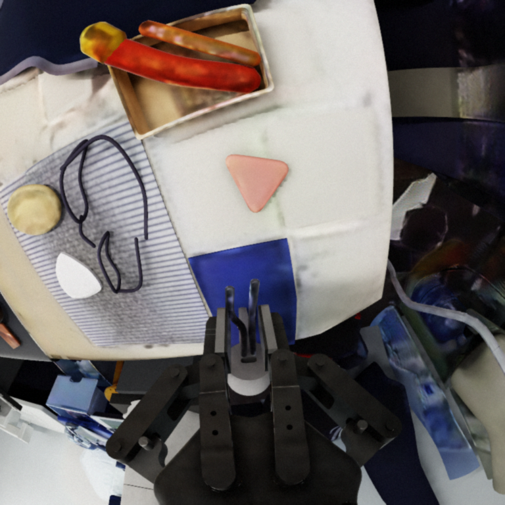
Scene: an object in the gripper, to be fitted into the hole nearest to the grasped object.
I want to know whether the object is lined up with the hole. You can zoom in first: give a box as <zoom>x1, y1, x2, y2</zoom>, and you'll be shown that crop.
<zoom>200, 290, 300, 390</zoom>
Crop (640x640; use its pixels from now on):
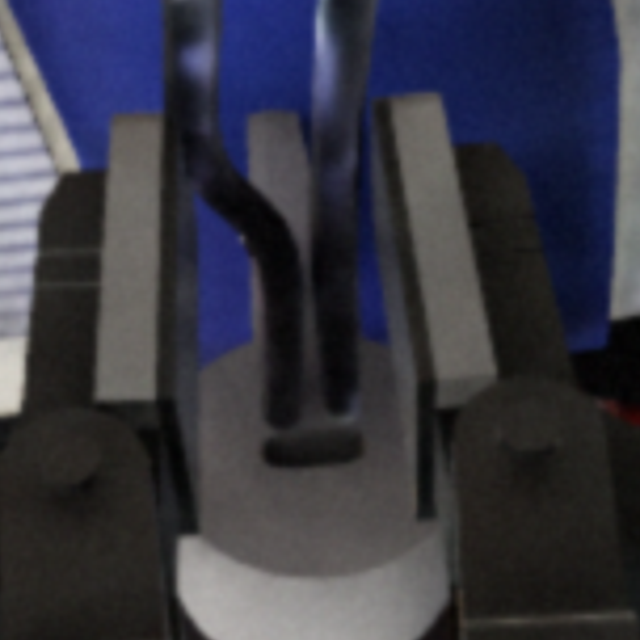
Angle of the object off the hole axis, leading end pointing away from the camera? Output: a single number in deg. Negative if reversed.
0
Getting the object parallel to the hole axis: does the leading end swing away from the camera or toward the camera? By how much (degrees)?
0°
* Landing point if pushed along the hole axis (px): (312, 428)
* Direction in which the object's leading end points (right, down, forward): [0.00, 0.85, 0.53]
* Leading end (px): (312, 419)
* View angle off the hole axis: 34°
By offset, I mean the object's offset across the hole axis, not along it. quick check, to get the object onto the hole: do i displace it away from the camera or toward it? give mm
toward the camera, 3.1 mm
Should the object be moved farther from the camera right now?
No
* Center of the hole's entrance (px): (313, 448)
